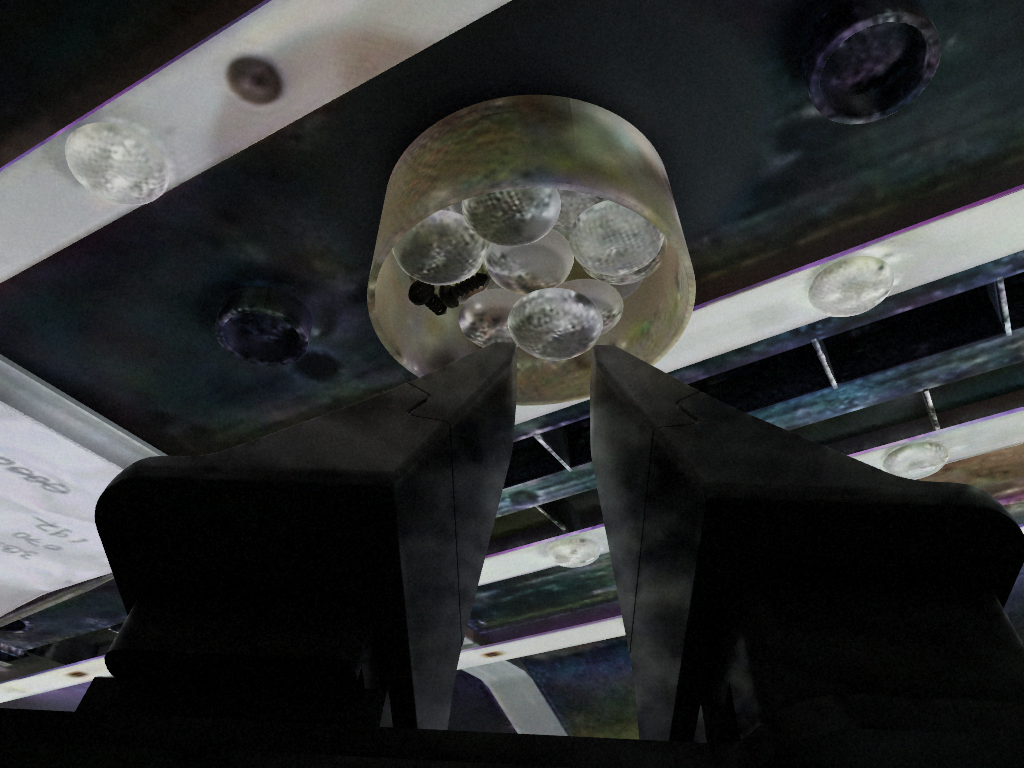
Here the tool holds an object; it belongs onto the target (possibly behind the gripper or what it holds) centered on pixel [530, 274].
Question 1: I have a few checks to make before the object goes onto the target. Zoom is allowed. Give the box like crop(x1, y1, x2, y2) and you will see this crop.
crop(430, 160, 650, 380)
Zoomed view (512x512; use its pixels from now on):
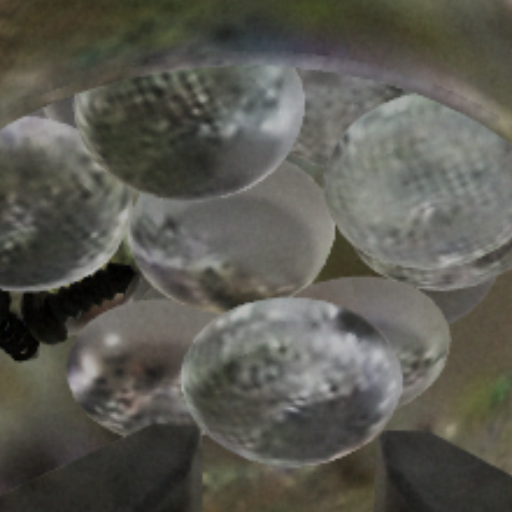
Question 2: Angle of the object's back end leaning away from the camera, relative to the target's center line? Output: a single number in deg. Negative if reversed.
-1.9
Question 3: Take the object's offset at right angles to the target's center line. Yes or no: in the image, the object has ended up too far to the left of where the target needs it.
No
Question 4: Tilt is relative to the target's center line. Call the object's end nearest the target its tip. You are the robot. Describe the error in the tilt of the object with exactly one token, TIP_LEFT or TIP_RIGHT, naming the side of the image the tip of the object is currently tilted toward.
TIP_RIGHT
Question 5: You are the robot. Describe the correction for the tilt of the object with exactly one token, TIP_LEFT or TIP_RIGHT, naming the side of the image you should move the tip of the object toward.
TIP_LEFT
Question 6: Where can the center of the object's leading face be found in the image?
[291, 373]
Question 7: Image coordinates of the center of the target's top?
[232, 266]
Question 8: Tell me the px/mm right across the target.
13.3
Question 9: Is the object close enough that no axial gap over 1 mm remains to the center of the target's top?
no
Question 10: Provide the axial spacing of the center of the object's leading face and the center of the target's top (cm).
1.1
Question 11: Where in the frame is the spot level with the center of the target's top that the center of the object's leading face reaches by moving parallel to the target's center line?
[284, 261]
